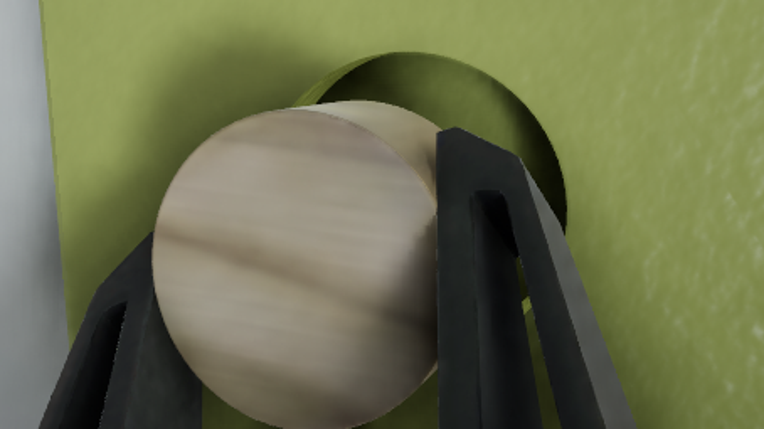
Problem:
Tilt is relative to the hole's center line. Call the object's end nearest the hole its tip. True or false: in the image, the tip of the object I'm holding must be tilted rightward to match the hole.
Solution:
False
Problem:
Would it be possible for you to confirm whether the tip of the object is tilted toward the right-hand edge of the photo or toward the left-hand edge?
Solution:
It is tilted toward the right-hand edge.
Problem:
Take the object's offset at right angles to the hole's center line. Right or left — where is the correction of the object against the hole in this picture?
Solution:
Right
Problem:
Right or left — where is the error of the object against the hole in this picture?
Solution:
Left
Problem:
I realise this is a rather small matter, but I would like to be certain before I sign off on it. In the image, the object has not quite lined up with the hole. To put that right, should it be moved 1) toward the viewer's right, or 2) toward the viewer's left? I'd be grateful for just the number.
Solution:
1
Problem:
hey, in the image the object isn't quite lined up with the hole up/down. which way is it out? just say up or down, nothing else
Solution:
down
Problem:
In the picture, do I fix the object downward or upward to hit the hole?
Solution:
Fix it upward in the picture.
